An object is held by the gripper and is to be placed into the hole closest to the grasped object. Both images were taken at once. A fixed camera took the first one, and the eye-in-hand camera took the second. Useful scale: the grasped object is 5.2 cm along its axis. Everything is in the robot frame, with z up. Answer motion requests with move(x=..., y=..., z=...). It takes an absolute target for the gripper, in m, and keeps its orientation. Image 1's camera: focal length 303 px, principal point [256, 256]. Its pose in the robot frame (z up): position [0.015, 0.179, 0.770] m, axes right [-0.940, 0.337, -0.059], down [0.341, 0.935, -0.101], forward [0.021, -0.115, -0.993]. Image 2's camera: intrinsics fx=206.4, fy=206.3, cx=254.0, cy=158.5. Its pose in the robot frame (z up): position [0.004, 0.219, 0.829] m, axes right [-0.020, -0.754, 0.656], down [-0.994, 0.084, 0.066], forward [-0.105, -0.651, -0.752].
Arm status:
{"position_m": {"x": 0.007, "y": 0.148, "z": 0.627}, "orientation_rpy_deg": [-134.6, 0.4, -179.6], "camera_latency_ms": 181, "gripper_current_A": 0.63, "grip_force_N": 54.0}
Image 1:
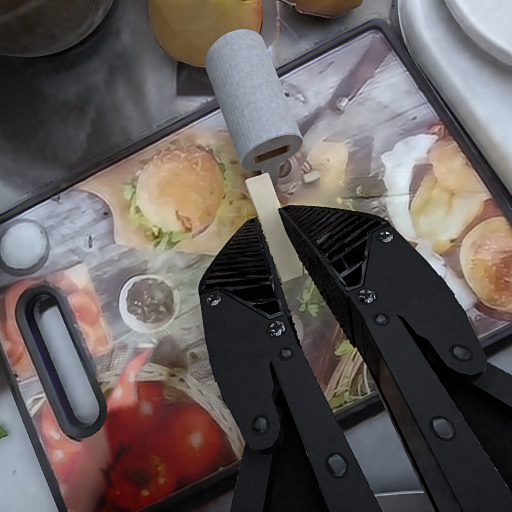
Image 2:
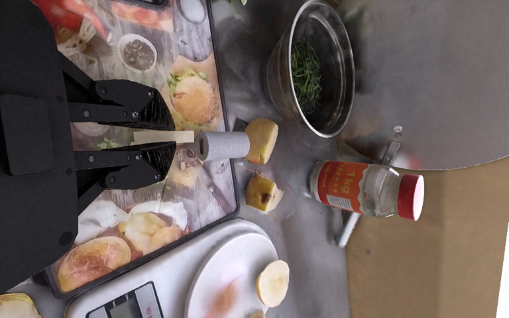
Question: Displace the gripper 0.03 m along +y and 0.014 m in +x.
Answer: move(x=0.021, y=0.178, z=0.627)
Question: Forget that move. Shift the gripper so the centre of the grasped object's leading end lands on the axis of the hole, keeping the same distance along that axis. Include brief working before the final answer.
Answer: Now at {"x": 0.007, "y": 0.148, "z": 0.627}
Move by {"x": -0.010, "y": 0.000, "z": 0.002}
x: 0.007 - 0.010 = -0.003
y: 0.148 + 0.000 = 0.148
z: 0.627 + 0.002 = 0.629
Answer: move(x=-0.003, y=0.148, z=0.629)
